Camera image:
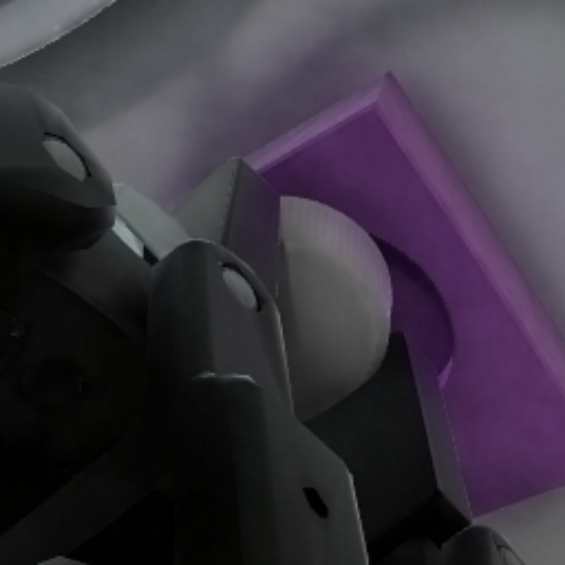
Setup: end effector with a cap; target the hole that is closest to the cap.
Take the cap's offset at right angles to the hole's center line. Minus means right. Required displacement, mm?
-8.2 mm
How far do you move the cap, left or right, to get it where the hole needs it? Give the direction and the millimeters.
8.2 mm right
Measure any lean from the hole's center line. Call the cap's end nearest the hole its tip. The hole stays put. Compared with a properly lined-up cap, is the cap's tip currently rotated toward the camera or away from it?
The tip is rotated 5° away from the camera.
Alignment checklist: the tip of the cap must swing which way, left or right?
right
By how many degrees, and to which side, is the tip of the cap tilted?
11° to the left
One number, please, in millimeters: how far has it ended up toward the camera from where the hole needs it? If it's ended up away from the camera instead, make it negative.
+5.9 mm
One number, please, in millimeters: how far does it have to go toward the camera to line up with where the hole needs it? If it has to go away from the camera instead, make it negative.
-5.9 mm
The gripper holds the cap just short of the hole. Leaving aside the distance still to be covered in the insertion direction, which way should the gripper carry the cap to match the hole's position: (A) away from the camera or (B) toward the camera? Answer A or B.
A
